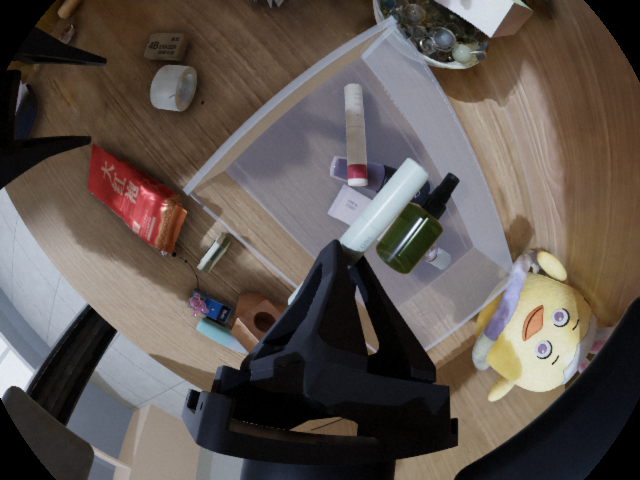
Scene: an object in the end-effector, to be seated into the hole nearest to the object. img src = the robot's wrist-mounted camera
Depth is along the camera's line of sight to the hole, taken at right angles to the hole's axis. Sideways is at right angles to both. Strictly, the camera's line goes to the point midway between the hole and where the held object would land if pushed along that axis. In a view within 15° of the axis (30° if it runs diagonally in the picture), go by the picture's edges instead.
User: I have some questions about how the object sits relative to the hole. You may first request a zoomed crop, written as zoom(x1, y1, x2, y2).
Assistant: zoom(190, 250, 340, 400)
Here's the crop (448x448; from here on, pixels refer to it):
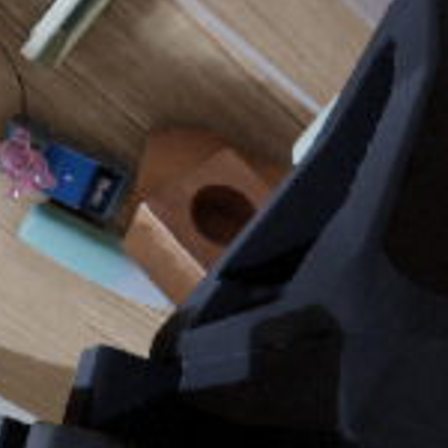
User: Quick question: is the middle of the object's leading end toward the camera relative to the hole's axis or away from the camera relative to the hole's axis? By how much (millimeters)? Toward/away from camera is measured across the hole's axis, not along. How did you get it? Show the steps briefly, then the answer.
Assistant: Leading end at [323, 167], hole at [224, 215]
Gap along the axis ≈ 60.5 mm
Pushed straight in, it lands at [232, 280]
Its miss has a component of 47.9 px toward the camera
Scale that way ≈ 2.85 px/mm
Offset = 47.9 / 2.85 = 16.8 mm
=> toward, 16.8 mm
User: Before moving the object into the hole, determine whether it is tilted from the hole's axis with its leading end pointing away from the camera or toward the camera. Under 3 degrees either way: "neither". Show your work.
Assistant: Leading end at [323, 167]
10 mm back along its center line: [348, 140]
If it were straight, that would be at [343, 142]
The difference has a component of 4.1 px away from the camera
At about 3.31 px/mm, that's 4.1 / 3.31 = 1.2 mm
Its tail end leans asin(1.2 / 10) = 7° that way, so its leading end points toward the camera
=> toward
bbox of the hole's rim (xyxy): [190, 184, 258, 247]
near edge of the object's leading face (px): [310, 188]
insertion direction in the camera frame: [-0.48, 0.70, 0.52]
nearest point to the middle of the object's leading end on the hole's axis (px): [308, 92]
